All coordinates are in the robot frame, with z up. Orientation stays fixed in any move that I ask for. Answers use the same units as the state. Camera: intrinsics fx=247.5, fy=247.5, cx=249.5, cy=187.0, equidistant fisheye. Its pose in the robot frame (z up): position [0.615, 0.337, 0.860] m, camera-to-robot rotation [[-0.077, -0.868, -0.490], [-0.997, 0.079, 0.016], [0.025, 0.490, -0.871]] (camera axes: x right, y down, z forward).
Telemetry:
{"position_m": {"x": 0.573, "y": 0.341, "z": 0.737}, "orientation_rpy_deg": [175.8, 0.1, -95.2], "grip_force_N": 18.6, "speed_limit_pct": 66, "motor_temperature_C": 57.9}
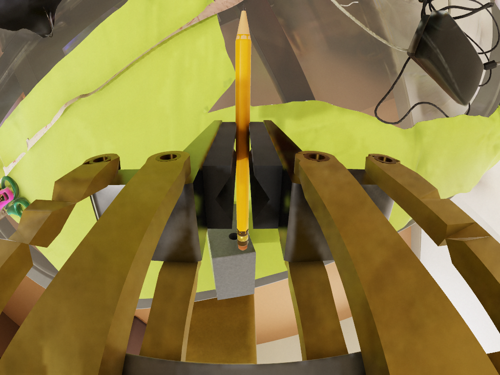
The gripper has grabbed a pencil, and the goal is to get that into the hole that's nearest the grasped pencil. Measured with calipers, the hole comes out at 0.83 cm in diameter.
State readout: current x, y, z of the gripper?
{"x": 0.573, "y": 0.341, "z": 0.737}
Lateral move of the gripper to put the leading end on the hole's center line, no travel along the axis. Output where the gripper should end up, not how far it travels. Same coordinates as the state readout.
{"x": 0.574, "y": 0.348, "z": 0.715}
